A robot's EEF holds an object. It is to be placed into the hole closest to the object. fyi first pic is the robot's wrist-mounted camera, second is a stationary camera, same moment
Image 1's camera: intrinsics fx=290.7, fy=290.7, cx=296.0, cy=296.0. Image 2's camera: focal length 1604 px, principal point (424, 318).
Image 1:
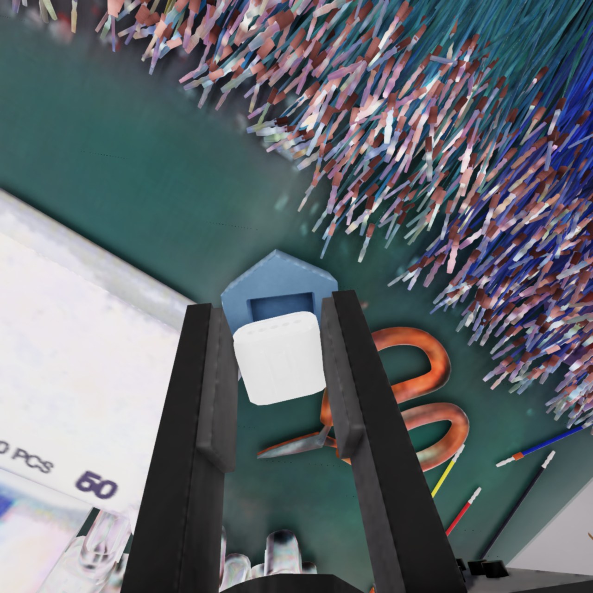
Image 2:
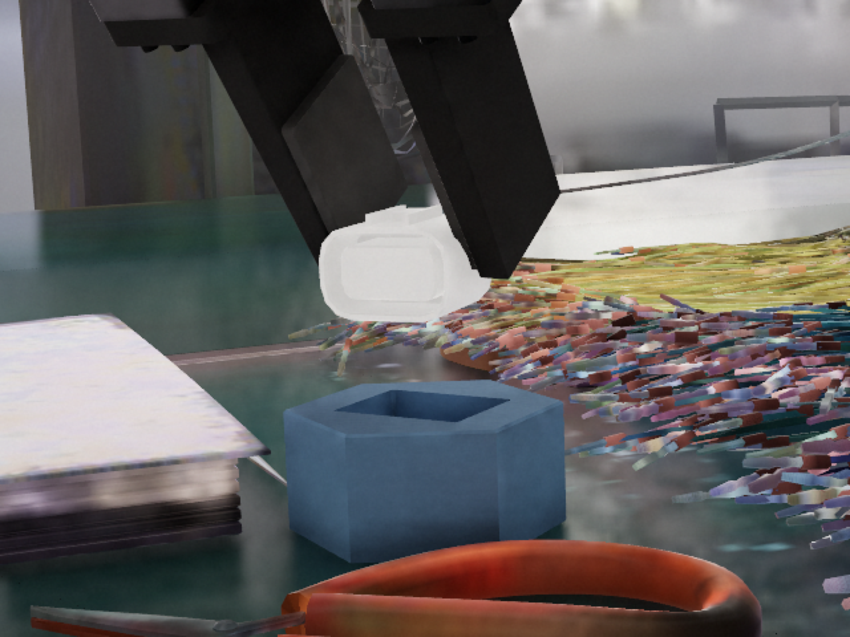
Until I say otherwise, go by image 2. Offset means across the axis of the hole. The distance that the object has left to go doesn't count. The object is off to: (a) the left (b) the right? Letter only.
a
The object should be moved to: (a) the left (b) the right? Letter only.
b
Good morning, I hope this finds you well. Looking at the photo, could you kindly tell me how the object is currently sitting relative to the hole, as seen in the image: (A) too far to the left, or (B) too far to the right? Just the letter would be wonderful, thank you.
A
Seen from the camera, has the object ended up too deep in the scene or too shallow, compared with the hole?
Too shallow
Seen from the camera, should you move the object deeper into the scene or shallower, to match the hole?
Deeper
